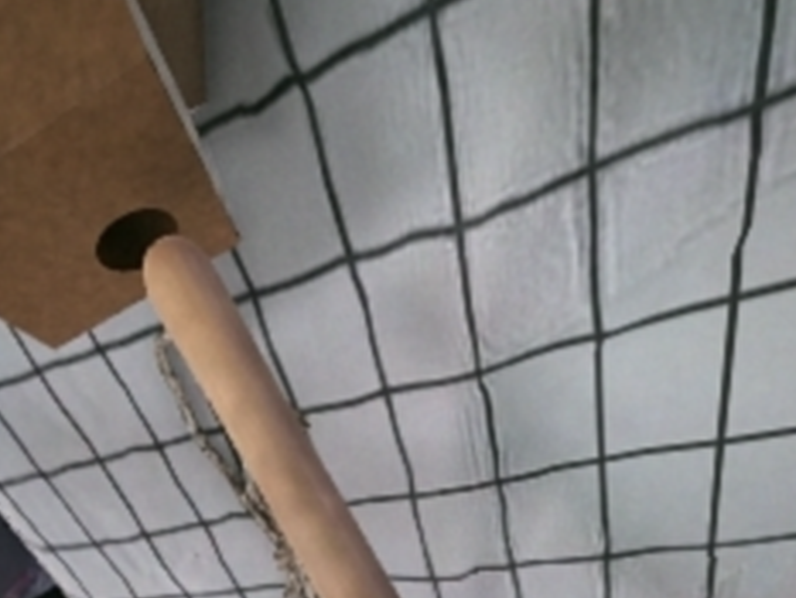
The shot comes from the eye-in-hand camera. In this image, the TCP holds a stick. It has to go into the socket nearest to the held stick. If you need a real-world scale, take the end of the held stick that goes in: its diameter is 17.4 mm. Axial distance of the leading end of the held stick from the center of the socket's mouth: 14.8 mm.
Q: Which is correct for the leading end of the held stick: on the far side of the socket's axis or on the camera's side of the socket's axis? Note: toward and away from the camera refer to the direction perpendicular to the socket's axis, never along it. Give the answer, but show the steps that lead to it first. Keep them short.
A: Leading end at (167, 257), socket at (137, 242)
Gap along the axis ≈ 14.8 mm
Pushed straight in, it lands at (142, 198)
Its miss has a component of 37.9 px towards the camera
Scale that way ≈ 2.67 px/mm
Offset = 37.9 / 2.67 = 14.2 mm
=> camera's side
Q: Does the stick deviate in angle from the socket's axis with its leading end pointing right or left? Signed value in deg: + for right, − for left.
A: -6
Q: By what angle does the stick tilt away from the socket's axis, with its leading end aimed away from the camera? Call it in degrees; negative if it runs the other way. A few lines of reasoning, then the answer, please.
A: If it were straight, the stick would be seen about 60° from end-on
It's seen about 50° from end-on
Its rear end leans 60 - 50 = 10° towards the camera, so its leading end points away from the camera
=> 10
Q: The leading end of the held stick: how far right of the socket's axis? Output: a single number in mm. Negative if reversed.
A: 5.4
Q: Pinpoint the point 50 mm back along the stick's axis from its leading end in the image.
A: (264, 429)
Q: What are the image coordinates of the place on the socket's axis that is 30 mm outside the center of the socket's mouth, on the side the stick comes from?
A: (183, 350)
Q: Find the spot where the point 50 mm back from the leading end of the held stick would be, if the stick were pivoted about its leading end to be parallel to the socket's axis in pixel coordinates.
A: (249, 451)
